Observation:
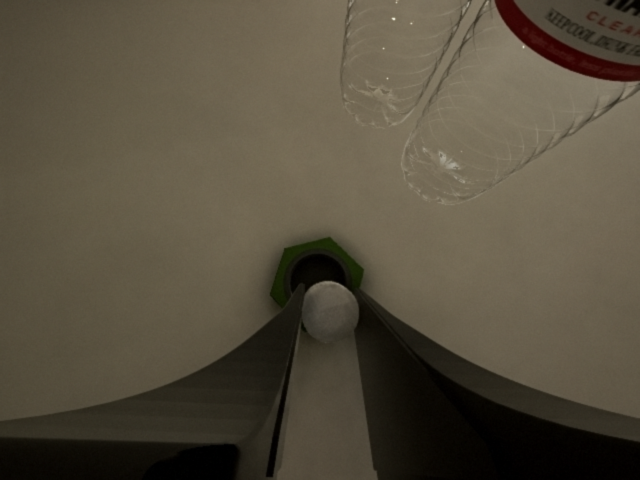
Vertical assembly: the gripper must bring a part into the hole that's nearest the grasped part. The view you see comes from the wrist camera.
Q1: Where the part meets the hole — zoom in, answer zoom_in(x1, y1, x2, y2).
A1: zoom_in(210, 250, 420, 460)
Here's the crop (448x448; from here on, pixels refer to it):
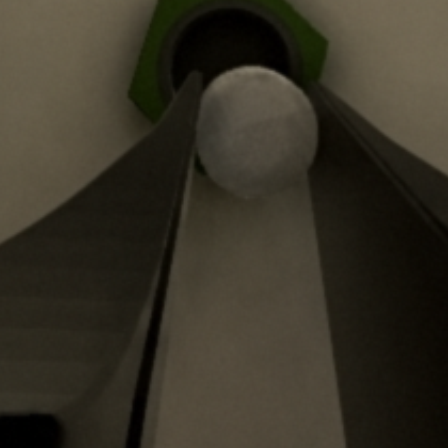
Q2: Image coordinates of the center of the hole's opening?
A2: (230, 67)
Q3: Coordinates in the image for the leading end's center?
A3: (251, 123)
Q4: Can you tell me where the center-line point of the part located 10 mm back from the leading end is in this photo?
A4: (255, 131)
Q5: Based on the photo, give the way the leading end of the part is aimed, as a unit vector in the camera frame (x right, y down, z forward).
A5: [-0.07, 0.09, 0.99]
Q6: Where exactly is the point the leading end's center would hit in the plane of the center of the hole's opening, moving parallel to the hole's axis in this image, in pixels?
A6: (249, 123)
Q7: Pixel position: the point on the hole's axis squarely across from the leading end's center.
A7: (230, 64)
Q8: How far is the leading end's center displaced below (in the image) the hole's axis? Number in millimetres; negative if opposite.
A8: 14.8
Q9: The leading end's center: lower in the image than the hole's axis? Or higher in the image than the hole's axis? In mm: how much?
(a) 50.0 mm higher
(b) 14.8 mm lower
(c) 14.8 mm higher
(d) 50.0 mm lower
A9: b
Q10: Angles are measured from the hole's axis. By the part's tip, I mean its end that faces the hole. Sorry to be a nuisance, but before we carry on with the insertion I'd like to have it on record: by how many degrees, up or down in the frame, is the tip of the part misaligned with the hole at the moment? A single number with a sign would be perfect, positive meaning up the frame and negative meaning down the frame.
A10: +11°
